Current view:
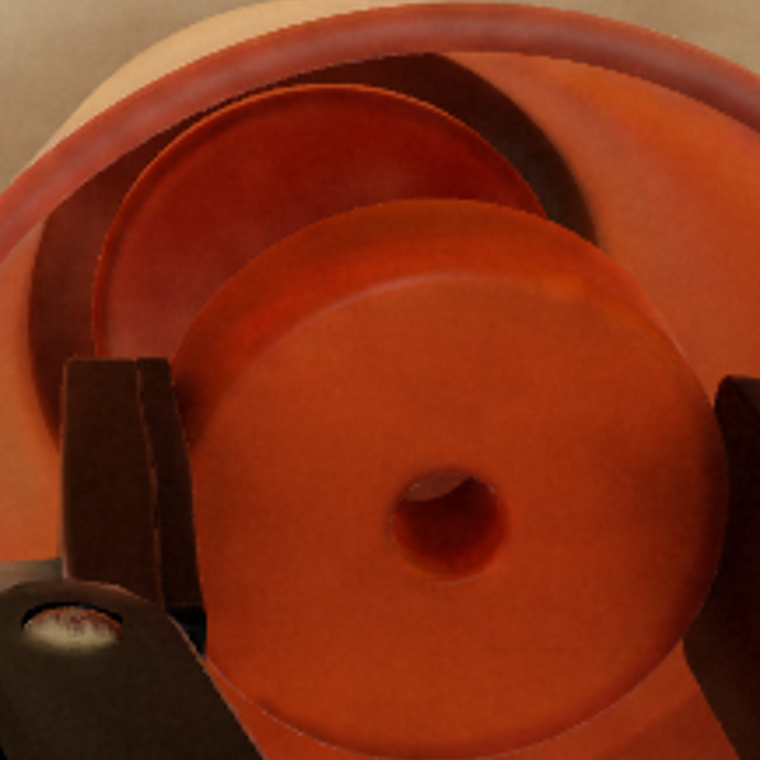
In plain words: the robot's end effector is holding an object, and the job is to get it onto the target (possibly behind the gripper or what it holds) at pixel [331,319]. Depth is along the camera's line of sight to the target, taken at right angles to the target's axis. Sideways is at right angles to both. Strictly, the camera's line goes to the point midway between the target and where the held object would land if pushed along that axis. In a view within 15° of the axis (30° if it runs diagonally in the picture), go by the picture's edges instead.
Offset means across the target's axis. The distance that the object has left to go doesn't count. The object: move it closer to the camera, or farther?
Closer

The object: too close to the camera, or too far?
Too far

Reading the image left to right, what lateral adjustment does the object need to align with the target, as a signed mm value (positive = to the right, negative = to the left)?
-2.8 mm

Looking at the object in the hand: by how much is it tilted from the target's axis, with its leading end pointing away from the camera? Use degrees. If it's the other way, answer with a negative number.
-8

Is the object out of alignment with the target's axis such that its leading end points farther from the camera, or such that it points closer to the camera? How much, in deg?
8° closer
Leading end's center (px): (421, 451)
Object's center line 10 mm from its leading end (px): (446, 518)
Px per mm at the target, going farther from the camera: 12.3
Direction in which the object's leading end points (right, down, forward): [-0.02, -0.36, 0.93]
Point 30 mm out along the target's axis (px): (371, 436)
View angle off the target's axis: 16°
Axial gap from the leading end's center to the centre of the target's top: 26.7 mm
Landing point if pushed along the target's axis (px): (379, 345)
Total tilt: 8°
